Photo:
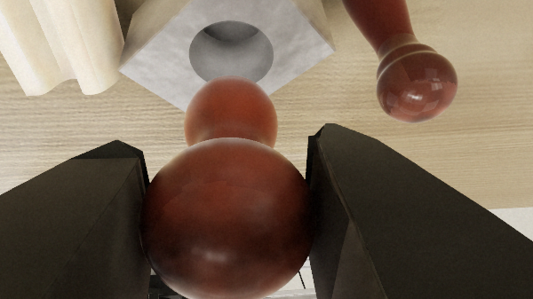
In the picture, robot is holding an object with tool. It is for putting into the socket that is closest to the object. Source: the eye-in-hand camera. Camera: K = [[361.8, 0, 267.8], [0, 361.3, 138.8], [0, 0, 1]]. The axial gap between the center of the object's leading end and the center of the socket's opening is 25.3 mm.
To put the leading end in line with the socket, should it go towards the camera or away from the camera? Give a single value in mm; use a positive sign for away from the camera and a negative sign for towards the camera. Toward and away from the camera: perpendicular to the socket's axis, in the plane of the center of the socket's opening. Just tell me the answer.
0.1

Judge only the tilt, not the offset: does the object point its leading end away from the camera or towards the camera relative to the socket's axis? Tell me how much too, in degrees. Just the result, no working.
26 degrees away

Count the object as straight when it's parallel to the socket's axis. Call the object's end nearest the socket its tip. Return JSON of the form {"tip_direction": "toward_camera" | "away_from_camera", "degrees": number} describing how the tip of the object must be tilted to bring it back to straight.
{"tip_direction": "toward_camera", "degrees": 26}
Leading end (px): (231, 115)
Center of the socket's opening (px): (231, 57)
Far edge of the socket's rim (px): (232, 88)
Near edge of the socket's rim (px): (231, 20)
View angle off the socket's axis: 38 degrees
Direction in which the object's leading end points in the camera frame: [-0.08, -0.43, 0.90]
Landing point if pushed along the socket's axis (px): (230, 57)
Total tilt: 26 degrees
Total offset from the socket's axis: 0.3 mm
